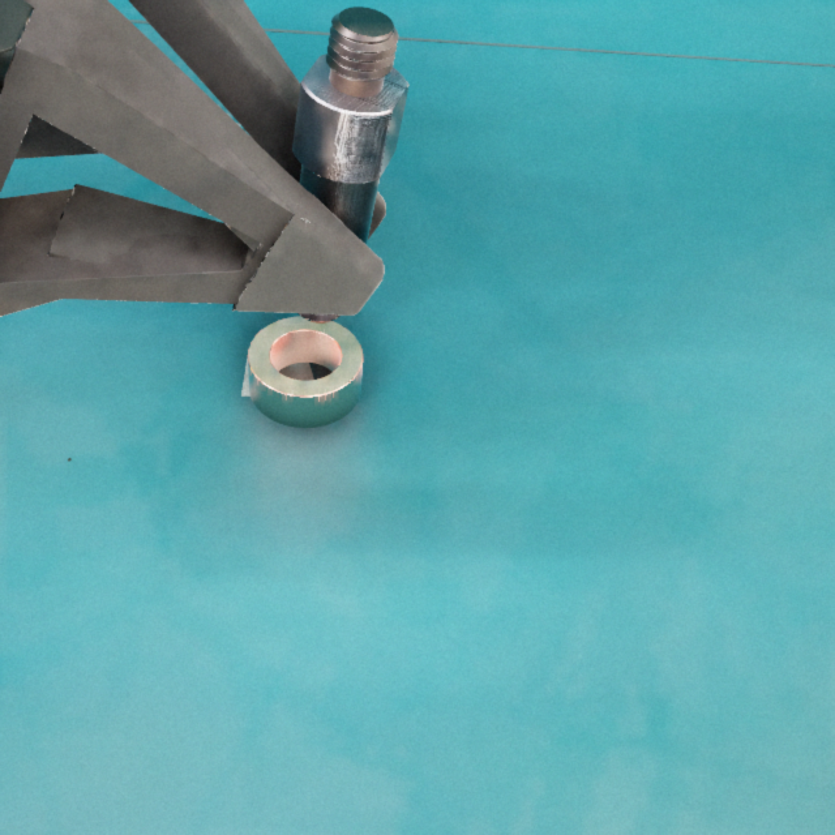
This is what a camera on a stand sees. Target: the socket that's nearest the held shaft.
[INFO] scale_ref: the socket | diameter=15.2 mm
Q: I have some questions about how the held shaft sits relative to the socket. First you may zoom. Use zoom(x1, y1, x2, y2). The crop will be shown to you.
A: zoom(130, 120, 440, 430)
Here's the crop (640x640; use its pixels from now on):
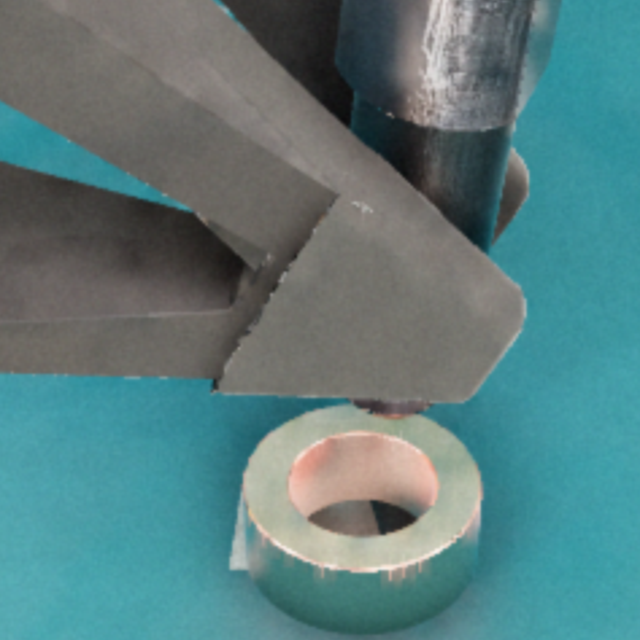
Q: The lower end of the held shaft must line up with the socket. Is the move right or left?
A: left
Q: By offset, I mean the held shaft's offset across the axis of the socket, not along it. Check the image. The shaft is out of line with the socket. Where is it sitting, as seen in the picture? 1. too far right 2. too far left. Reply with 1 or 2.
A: 1
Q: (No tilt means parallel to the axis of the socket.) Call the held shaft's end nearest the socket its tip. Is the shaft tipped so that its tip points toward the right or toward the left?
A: Its tip points toward the left.
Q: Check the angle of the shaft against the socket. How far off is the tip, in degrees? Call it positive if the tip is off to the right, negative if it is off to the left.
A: -6°
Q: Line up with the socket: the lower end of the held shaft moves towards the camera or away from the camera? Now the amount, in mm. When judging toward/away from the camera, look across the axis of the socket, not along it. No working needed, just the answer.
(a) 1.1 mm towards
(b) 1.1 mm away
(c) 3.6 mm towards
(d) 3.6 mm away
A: c
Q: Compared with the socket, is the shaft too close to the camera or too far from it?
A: Too far
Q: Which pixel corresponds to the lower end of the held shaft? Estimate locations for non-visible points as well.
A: (385,387)
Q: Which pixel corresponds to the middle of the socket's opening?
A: (362,483)
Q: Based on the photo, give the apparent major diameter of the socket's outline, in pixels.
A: 147 px
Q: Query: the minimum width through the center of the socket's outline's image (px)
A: 102 px
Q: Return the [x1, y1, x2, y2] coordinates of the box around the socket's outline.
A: [288, 433, 435, 536]
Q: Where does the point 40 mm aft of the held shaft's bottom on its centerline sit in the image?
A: (439,65)
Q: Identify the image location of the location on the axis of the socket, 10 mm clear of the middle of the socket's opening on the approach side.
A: (363,413)
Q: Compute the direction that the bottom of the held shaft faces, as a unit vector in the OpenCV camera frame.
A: [-0.19, 0.66, 0.73]
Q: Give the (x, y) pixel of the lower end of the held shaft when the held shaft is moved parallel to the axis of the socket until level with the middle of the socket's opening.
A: (383,459)
